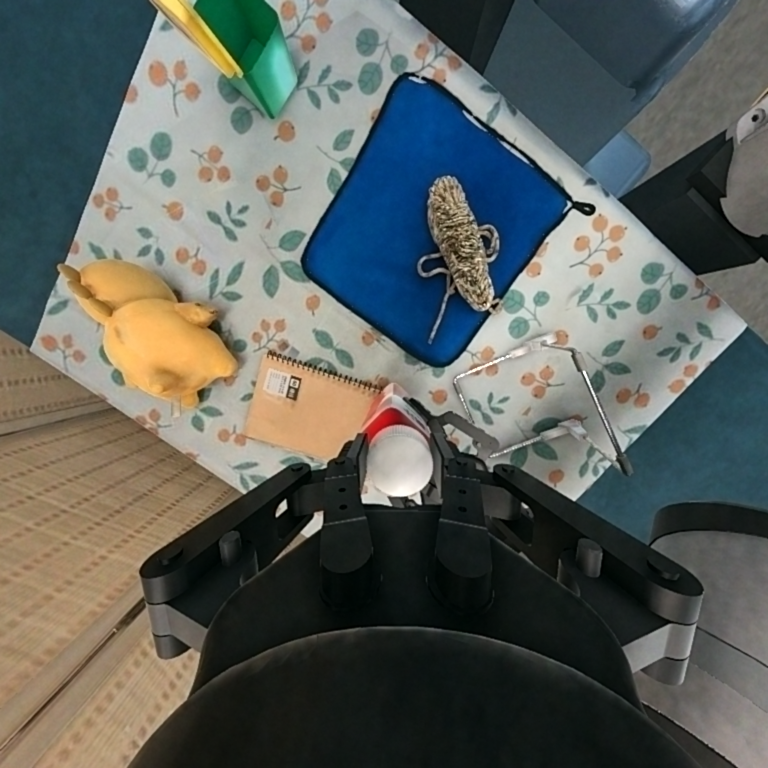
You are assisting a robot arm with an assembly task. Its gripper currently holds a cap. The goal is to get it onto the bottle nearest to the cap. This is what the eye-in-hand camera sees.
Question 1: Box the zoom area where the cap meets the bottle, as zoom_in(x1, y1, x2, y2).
zoom_in(310, 380, 490, 560)
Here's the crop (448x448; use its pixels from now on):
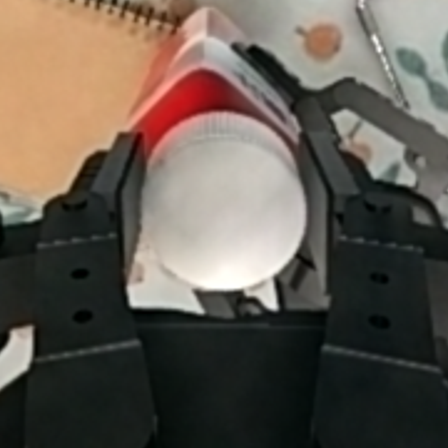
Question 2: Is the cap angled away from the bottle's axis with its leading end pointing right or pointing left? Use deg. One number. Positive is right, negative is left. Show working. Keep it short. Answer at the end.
Leading end at (221,185)
10 mm back along its center line: (222,202)
If it were straight, that would be at (222,203)
The difference has a component of 0.3 px left
At about 3.99 px/mm, that's 0.3 / 3.99 = 0.1 mm
Its rear end leans asin(0.1 / 10) = 1° that way, so its leading end points right
Answer: 1
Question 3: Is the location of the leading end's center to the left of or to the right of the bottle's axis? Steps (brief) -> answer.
Leading end at (221,185), bottle at (203,238)
Gap along the axis ≈ 6.3 mm
Pushed straight on, it lands at (221,174)
Its miss has a component of 18.4 px right
Scale that way ≈ 3.56 px/mm
Offset = 18.4 / 3.56 = 5.2 mm
Answer: Right
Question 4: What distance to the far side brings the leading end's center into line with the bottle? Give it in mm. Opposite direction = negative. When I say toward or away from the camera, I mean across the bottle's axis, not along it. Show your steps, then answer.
Leading end at (221,185), bottle at (203,238)
Gap along the axis ≈ 6.3 mm
Pushed straight on, it lands at (221,174)
Its miss has a component of 64.1 px to the near side
Scale that way ≈ 3.29 px/mm
Offset = 64.1 / 3.29 = 19.5 mm
Answer: 19.5
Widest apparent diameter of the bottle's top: 117 px
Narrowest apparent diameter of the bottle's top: 106 px
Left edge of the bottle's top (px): (144,237)
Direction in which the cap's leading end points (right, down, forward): [0.05, -0.16, 0.99]
